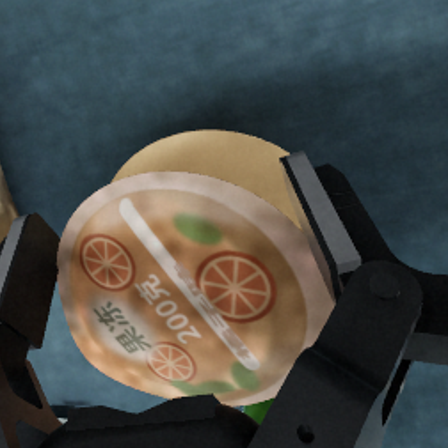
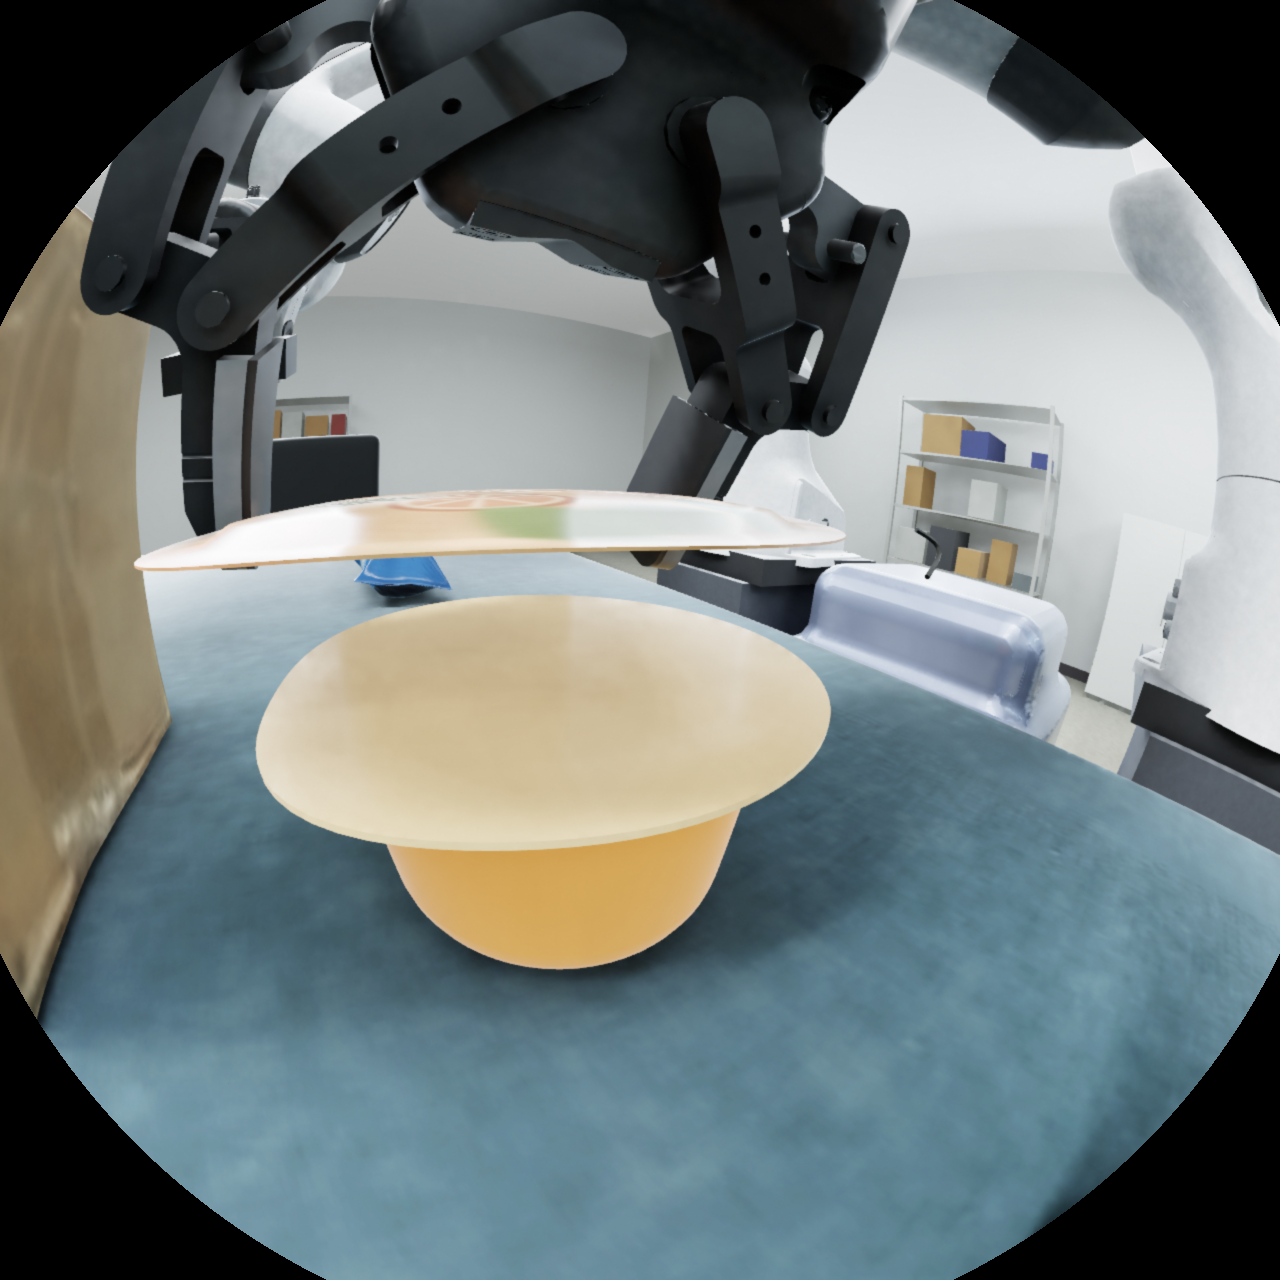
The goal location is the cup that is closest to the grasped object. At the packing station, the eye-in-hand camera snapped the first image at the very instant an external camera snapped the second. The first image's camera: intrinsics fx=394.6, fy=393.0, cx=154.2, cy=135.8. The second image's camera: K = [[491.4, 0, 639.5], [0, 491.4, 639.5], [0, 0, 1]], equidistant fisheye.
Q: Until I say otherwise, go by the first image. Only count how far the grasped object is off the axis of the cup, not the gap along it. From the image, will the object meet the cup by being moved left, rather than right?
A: No

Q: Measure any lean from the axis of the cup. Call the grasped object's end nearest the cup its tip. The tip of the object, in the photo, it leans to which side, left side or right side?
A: right

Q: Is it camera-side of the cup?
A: No.

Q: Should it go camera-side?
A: Yes.
